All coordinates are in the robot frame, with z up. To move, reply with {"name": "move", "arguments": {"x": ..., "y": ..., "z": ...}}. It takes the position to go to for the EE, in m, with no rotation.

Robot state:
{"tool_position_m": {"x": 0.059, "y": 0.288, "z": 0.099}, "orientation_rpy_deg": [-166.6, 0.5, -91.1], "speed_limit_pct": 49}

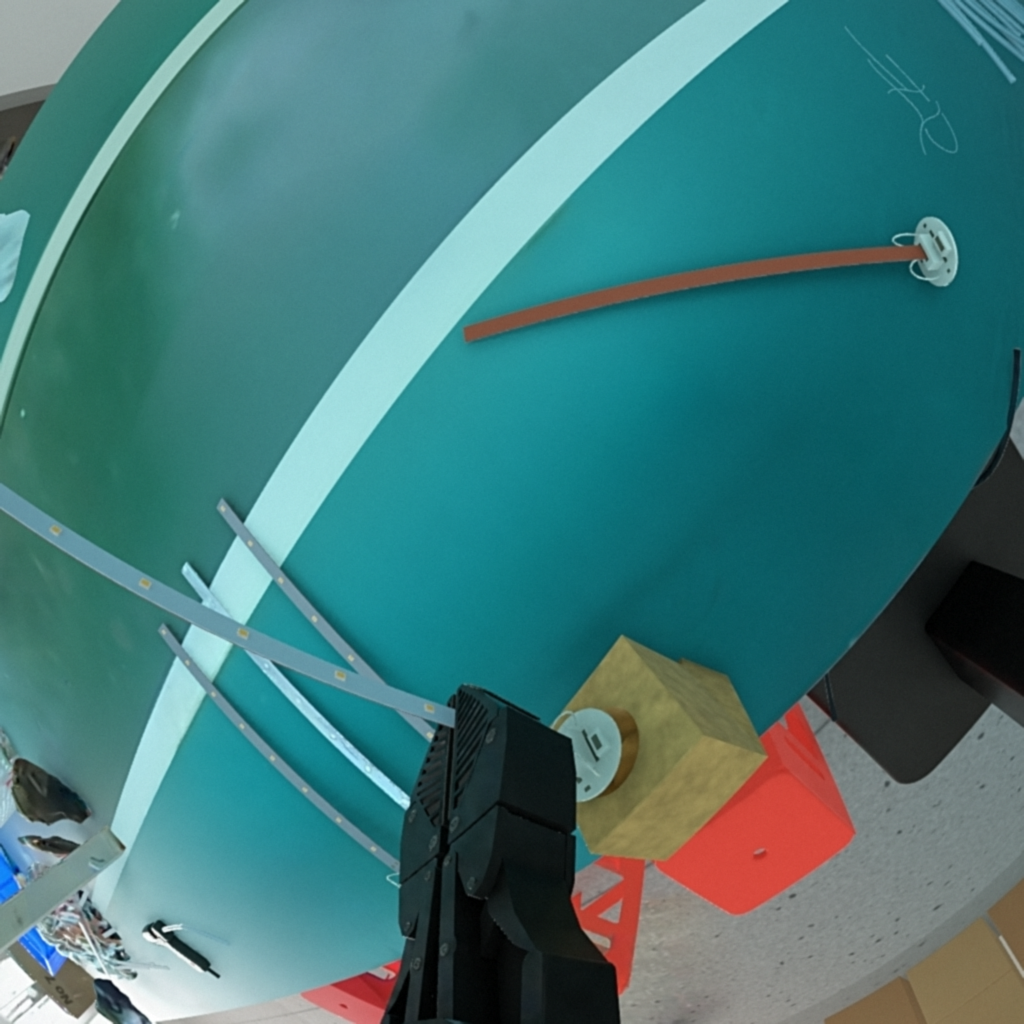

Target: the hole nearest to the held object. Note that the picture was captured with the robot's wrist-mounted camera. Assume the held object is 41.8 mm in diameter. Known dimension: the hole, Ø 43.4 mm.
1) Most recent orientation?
[-166.6, 0.5, -91.1]
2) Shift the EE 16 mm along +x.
{"name": "move", "arguments": {"x": 0.075, "y": 0.288, "z": 0.099}}
